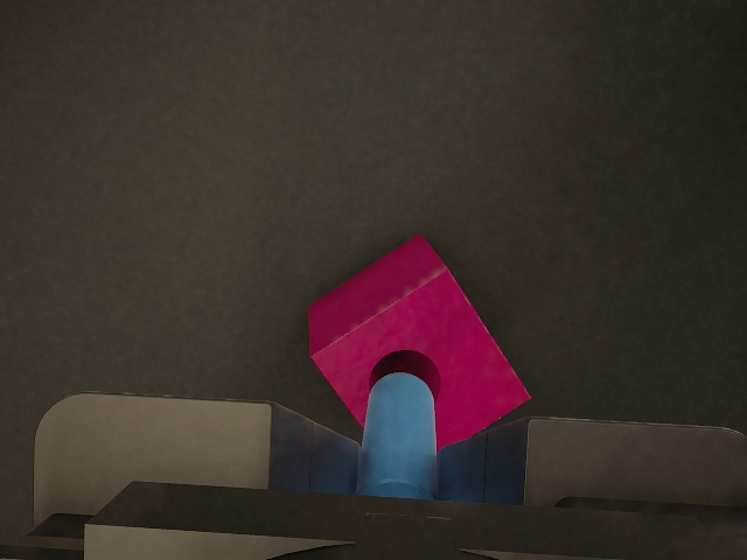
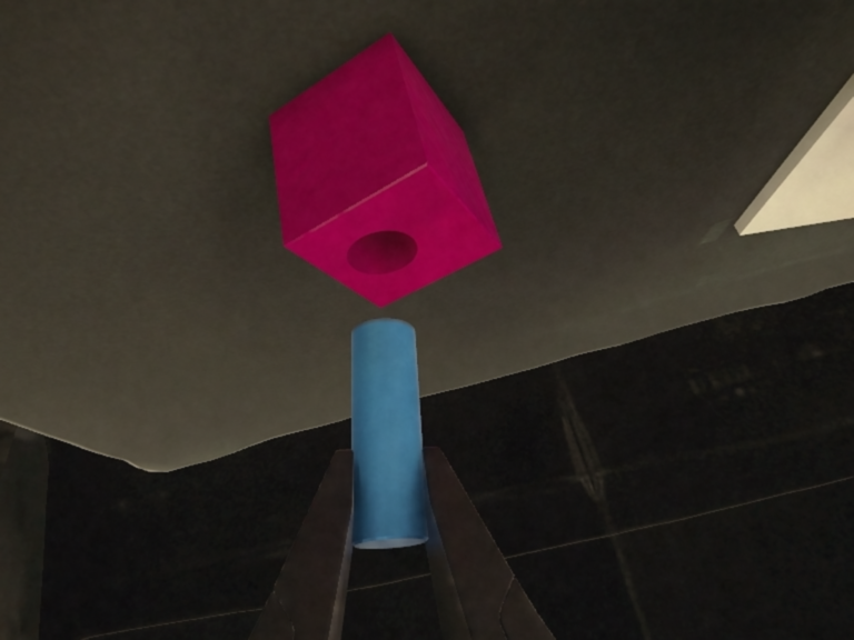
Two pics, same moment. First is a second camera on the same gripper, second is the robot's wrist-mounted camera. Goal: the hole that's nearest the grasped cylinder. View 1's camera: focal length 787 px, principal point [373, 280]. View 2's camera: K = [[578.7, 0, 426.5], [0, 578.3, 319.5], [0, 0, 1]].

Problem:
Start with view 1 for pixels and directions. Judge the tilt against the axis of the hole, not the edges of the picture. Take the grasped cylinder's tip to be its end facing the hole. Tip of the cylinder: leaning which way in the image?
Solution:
Right
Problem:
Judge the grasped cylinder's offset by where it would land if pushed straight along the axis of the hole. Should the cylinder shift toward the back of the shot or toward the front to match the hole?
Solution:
Toward the back
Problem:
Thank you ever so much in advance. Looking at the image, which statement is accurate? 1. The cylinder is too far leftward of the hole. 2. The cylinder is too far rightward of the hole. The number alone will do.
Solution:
1
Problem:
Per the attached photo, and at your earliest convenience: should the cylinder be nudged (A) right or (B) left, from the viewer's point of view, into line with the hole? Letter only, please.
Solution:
A
